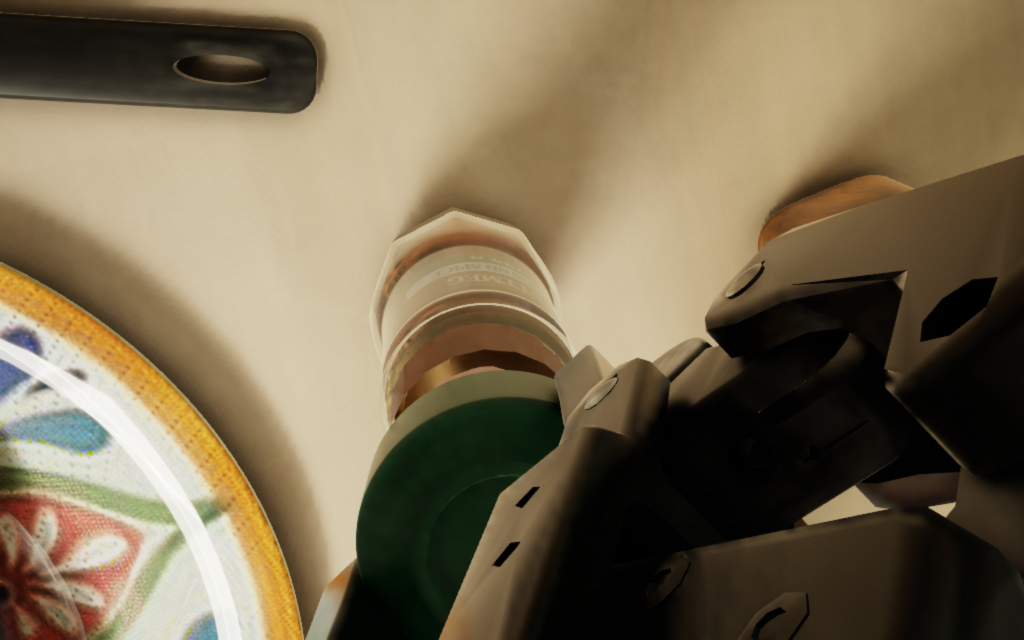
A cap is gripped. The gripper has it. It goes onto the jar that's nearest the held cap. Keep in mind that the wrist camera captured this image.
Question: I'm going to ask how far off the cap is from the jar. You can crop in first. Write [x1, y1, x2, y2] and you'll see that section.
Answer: [270, 140, 770, 640]
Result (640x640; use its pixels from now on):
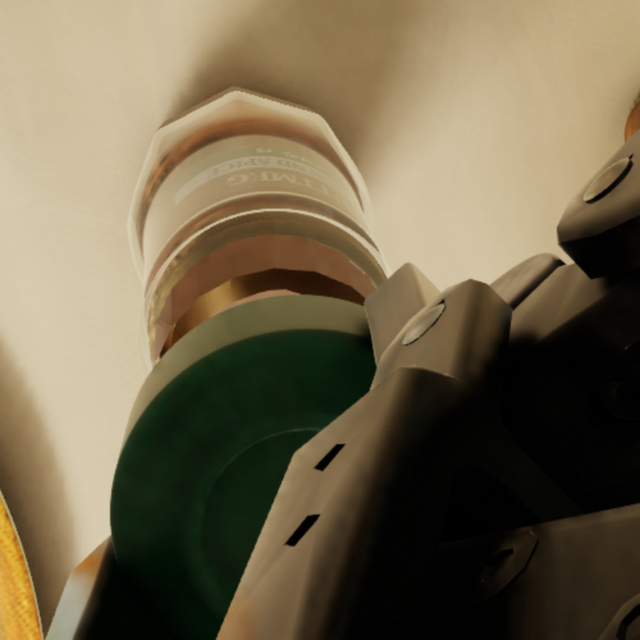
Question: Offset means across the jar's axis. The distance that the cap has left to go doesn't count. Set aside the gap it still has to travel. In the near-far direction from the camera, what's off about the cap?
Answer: It's too near the camera.
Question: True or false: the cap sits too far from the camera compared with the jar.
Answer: False
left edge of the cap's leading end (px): (125, 491)
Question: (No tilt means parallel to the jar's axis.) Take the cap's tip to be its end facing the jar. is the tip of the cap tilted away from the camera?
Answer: yes
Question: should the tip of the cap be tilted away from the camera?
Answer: no
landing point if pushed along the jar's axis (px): (277, 358)
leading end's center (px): (296, 459)
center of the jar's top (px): (279, 393)
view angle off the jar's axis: 22°
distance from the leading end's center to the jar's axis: 5 mm
